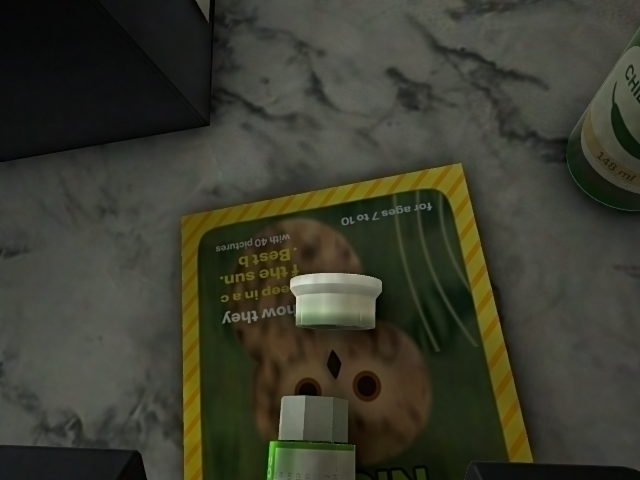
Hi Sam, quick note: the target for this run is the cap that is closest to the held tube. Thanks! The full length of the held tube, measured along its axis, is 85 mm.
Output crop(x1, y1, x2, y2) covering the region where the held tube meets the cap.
crop(200, 230, 450, 480)
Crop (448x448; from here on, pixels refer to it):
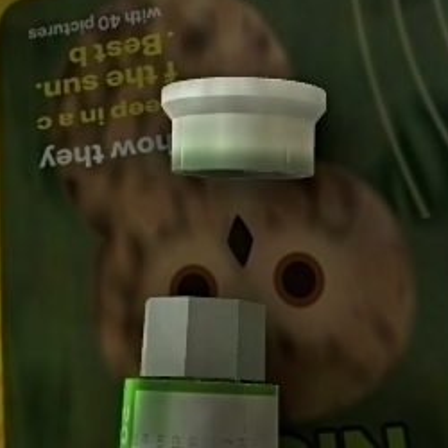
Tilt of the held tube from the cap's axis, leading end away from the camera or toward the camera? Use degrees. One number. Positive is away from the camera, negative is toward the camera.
+11
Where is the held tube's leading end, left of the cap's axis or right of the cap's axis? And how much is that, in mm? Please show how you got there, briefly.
Leading end at (204, 303), cap at (242, 174)
Gap along the axis ≈ 24.8 mm
Pushed straight in, it lands at (208, 173)
Its miss has a component of 33.6 px left
Scale that way ≈ 4.92 px/mm
Offset = 33.6 / 4.92 = 6.8 mm
=> Left, 6.8 mm
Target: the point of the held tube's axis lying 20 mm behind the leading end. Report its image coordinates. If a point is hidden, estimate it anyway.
(199, 418)
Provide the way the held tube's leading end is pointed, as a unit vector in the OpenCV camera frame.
[0.04, -0.90, 0.44]
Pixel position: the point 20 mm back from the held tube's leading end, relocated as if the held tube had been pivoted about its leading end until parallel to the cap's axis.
(201, 415)
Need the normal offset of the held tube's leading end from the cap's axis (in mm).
6.8 mm
